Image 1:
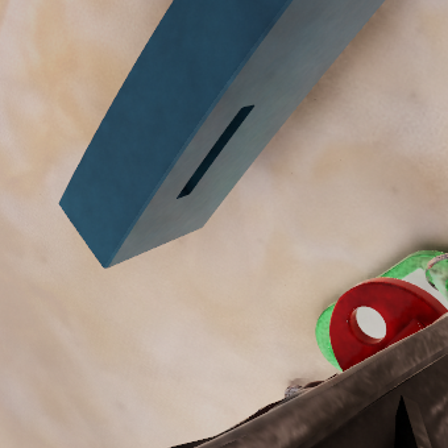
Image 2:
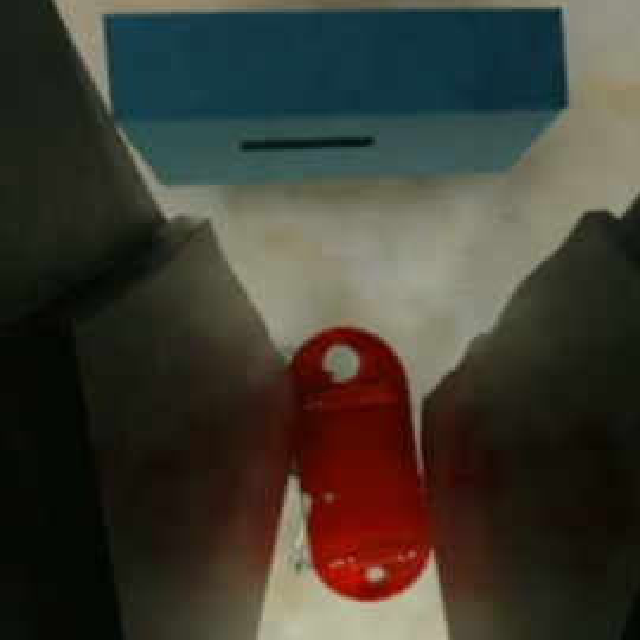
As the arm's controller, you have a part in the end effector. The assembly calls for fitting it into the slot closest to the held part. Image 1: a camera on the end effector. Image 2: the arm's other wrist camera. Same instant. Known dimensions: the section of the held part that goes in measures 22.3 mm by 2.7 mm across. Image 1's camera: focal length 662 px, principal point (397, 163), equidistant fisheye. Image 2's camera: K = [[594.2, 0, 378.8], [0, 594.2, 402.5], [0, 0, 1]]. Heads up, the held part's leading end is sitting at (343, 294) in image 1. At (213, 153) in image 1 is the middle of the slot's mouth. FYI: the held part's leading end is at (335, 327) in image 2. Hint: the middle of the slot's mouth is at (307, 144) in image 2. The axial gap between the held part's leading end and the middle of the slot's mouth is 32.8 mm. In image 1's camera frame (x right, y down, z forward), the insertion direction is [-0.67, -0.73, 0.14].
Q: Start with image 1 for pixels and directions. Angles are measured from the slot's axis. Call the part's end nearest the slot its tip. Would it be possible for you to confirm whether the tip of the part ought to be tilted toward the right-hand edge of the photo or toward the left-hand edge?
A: It ought to be tilted toward the right-hand edge.
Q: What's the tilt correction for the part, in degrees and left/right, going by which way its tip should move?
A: 3° right
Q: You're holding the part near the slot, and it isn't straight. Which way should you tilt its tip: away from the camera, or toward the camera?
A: toward
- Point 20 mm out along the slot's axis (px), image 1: (287, 241)
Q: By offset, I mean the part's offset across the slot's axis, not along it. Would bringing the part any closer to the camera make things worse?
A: Yes
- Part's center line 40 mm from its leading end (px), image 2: (371, 549)
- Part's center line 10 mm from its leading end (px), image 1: (387, 338)
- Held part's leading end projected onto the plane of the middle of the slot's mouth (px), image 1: (215, 145)
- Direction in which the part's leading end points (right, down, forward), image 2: [-0.16, -0.99, -0.02]
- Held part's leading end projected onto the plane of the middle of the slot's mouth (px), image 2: (320, 140)
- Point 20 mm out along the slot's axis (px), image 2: (316, 257)
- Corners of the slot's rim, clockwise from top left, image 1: (241, 107), (256, 104), (189, 194), (175, 199)
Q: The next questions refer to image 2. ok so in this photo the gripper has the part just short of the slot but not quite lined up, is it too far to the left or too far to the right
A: too far to the right
